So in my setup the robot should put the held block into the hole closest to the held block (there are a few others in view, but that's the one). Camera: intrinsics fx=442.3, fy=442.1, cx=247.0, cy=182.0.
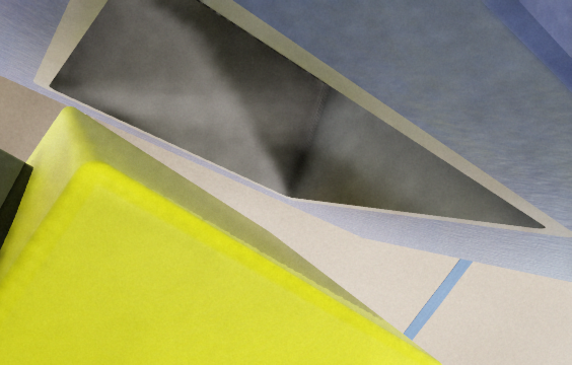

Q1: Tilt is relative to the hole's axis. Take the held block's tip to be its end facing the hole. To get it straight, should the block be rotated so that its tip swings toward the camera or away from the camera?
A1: Away from the camera

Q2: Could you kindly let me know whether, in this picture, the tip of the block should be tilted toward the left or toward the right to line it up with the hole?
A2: The tip should be tilted toward the left.

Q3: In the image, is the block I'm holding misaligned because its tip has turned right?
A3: Yes
